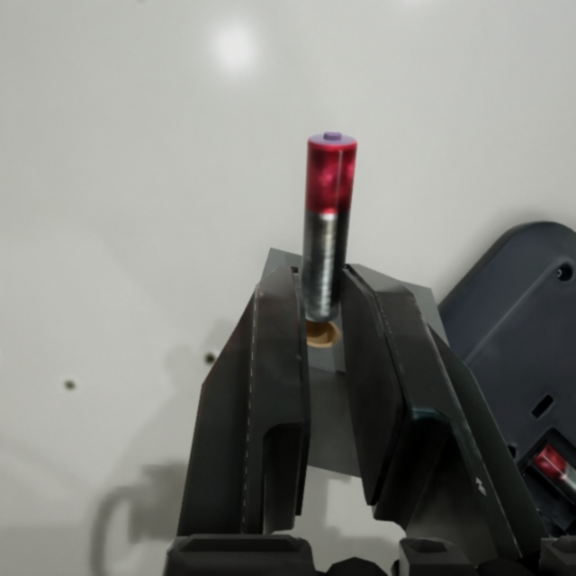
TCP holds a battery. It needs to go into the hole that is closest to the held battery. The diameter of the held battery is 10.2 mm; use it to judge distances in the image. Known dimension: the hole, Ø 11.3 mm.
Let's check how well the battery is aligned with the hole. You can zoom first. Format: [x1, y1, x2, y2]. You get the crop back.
[200, 190, 400, 390]
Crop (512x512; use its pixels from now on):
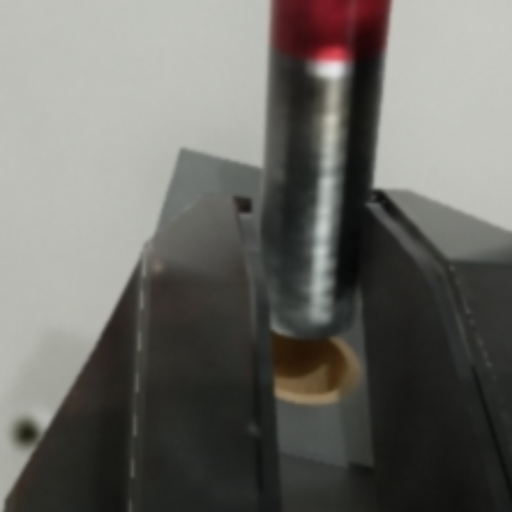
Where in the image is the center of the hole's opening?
(294, 357)
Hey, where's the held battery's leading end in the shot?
(307, 314)
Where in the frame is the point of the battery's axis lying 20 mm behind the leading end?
(320, 133)
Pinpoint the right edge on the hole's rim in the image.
(348, 375)
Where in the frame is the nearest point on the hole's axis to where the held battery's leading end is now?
(305, 323)
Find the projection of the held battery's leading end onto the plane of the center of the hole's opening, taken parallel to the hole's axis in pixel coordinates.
(296, 347)
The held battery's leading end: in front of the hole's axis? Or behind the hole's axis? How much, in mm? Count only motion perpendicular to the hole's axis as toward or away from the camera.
behind, 1.6 mm
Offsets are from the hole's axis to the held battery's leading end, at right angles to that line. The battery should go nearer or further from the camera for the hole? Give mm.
Nearer, 1.6 mm.
